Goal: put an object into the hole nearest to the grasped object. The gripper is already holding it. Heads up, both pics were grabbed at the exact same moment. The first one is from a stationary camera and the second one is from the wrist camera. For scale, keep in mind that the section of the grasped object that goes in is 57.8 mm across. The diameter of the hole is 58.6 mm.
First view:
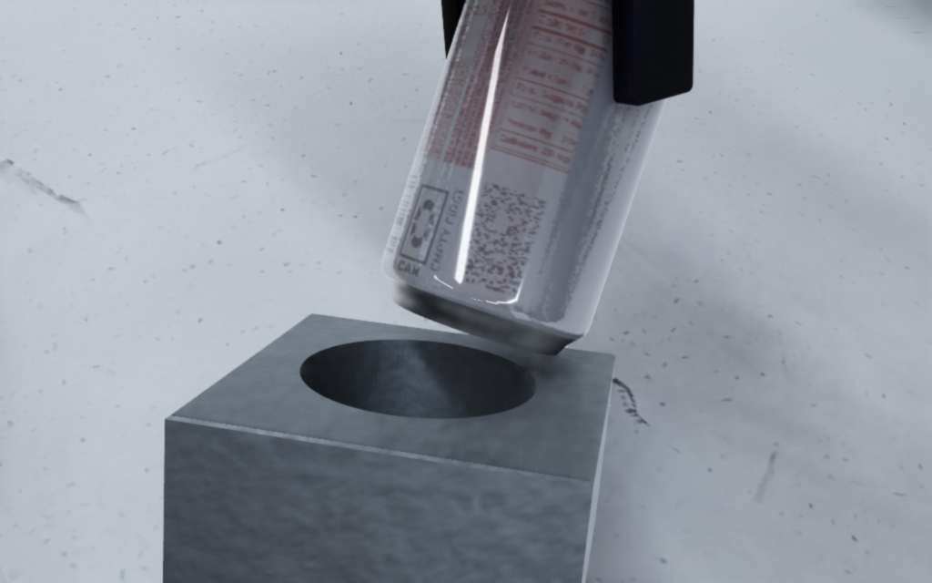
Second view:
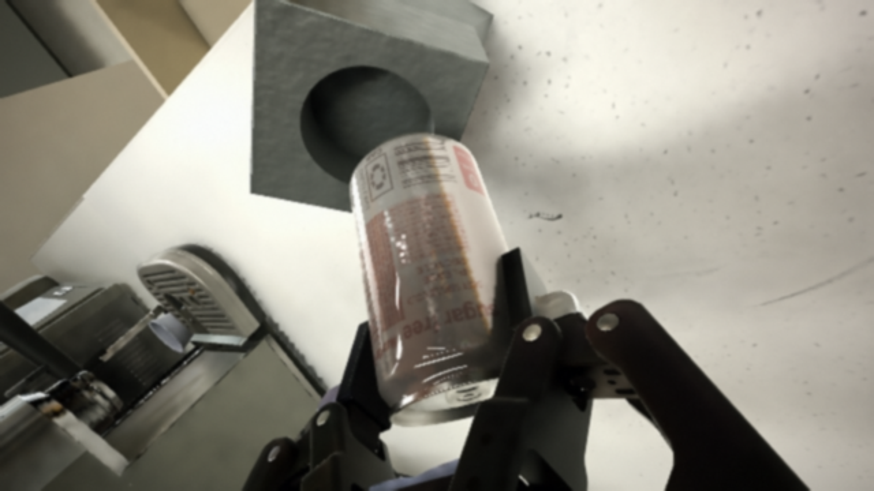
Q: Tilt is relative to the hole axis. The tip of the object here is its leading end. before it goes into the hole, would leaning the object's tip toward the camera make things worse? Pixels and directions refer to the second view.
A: yes
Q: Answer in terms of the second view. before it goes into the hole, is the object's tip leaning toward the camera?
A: yes
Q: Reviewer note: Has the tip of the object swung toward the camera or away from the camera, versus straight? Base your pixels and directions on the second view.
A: The tip has swung 13.7° toward the camera.
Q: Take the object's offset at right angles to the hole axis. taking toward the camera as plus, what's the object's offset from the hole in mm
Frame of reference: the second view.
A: -13.7 mm
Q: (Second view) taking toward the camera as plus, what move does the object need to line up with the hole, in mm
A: +13.7 mm
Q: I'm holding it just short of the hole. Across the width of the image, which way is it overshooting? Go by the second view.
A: To the right.
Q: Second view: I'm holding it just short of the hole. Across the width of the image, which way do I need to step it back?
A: To the left.
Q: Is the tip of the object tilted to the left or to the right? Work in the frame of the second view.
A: The tip is tilted to the left.
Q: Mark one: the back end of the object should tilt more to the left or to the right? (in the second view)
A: left
